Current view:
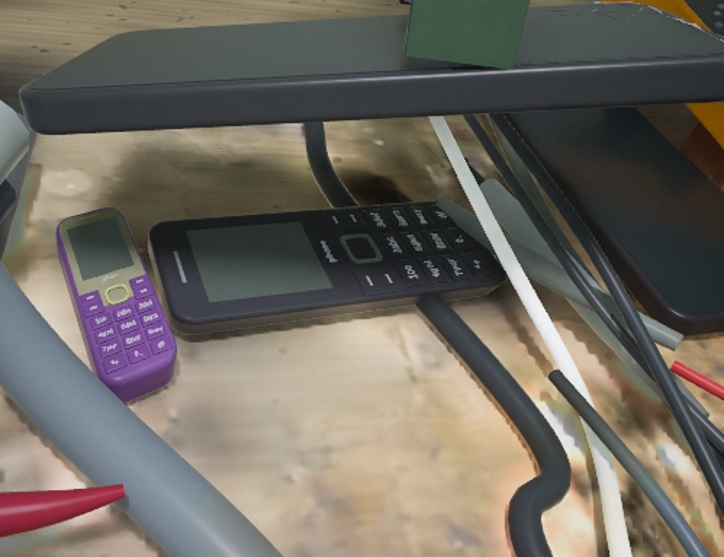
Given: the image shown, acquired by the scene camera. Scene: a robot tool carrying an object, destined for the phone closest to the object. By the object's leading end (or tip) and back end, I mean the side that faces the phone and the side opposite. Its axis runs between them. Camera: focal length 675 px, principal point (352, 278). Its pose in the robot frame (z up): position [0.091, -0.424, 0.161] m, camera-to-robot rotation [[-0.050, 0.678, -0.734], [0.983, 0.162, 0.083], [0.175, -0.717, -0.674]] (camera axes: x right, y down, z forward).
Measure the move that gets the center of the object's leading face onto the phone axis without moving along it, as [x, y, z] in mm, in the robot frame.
[-0.6, -3.8, 0.0]
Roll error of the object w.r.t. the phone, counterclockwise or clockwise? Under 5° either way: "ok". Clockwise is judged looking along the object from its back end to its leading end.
Clockwise
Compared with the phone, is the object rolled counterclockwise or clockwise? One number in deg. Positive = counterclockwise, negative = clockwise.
-22.2
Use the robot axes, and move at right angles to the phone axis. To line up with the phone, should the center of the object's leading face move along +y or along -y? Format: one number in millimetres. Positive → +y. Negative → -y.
-4
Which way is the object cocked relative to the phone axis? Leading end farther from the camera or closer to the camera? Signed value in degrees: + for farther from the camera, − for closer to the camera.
-11.9
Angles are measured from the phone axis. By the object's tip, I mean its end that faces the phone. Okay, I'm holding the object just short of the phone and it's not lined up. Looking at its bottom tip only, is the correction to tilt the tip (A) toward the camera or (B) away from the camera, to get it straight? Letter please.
B
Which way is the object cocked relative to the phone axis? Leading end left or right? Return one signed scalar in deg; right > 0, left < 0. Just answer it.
14.8
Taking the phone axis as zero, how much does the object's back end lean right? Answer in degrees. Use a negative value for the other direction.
-14.8
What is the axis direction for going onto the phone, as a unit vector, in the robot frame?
[0.00, 0.00, -1.00]
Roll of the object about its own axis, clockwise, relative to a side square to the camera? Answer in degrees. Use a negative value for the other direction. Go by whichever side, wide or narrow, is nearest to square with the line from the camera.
1.0
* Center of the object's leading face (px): (375, 78)
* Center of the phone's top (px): (326, 250)
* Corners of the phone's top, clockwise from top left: (151, 219), (440, 198), (495, 279), (172, 320)
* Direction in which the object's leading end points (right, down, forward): [0.06, 0.86, 0.50]
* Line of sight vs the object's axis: 76.3°
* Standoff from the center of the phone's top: 64 mm
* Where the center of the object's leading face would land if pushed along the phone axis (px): (337, 253)
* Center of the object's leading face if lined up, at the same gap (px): (361, 75)
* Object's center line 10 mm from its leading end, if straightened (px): (383, 43)
